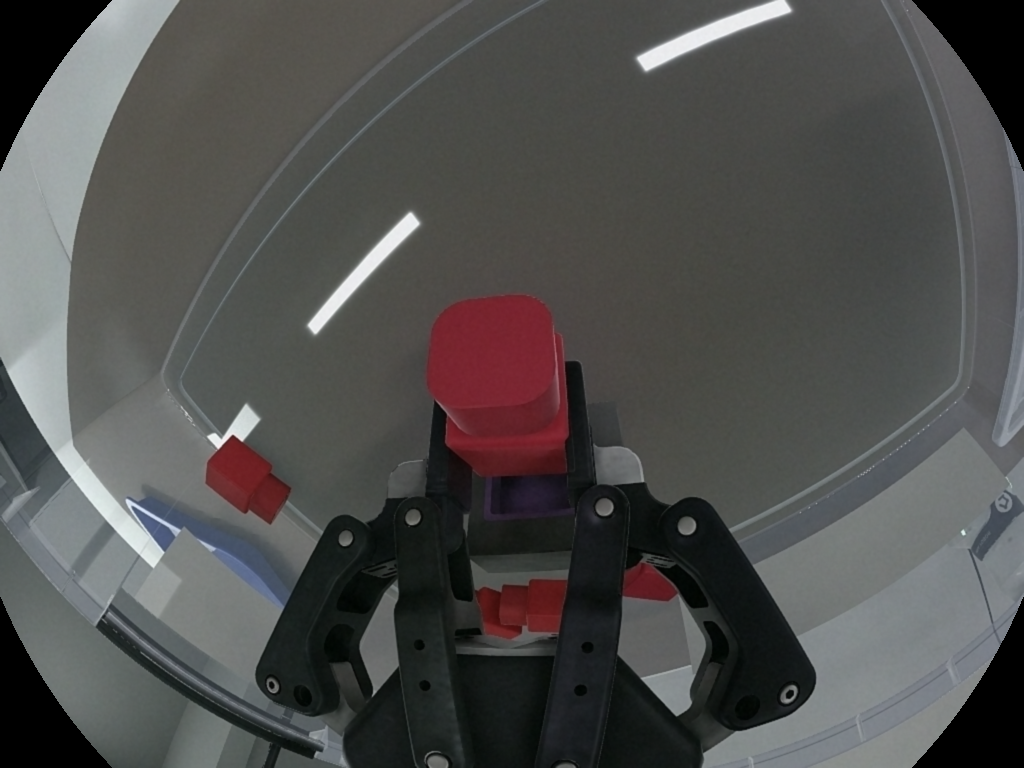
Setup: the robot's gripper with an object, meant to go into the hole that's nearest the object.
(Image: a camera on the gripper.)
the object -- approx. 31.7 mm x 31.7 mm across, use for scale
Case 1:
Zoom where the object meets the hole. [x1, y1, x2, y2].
[390, 150, 740, 500]
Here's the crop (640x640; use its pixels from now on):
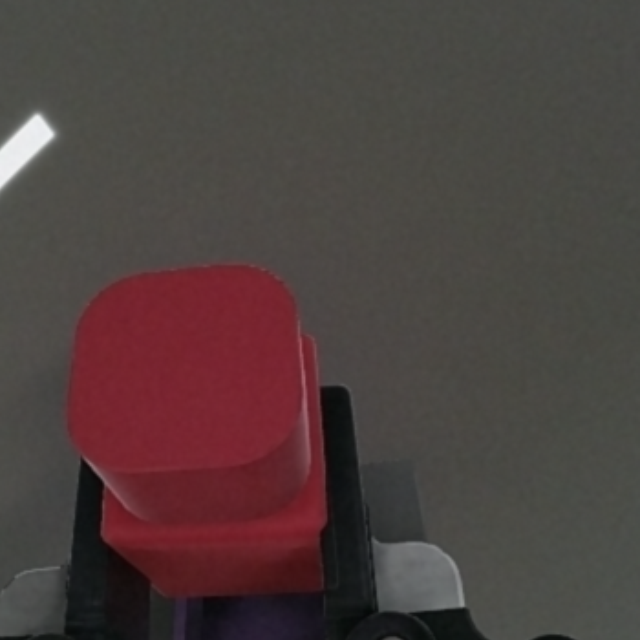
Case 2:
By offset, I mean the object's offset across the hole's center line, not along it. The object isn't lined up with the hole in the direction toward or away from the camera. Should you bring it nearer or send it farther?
Nearer
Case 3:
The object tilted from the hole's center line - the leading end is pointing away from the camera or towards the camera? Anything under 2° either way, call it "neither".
away
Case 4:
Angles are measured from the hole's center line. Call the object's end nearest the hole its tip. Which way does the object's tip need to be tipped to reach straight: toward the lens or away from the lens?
Toward the lens, by 16°.
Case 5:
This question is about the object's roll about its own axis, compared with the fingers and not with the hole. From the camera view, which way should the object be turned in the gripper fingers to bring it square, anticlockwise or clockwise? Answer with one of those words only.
anticlockwise
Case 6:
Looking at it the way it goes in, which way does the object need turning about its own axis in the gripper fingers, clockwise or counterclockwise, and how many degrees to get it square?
2° counterclockwise
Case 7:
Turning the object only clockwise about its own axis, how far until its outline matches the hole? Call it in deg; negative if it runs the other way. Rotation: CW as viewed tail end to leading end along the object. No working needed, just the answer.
-2
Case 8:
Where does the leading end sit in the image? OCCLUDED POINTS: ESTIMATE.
(244, 514)
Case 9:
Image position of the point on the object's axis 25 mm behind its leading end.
(223, 464)
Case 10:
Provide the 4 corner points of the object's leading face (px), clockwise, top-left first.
(165, 445), (321, 433), (331, 590), (161, 598)
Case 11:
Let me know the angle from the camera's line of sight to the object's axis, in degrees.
20
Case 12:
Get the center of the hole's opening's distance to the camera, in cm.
13.5 cm
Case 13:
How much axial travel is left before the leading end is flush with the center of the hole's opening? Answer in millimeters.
8.3 mm
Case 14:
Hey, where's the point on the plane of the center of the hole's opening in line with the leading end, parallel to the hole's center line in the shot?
(252, 537)
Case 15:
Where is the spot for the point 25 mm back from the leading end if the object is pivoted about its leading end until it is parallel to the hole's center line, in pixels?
(211, 431)
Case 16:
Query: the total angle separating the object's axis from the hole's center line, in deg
16
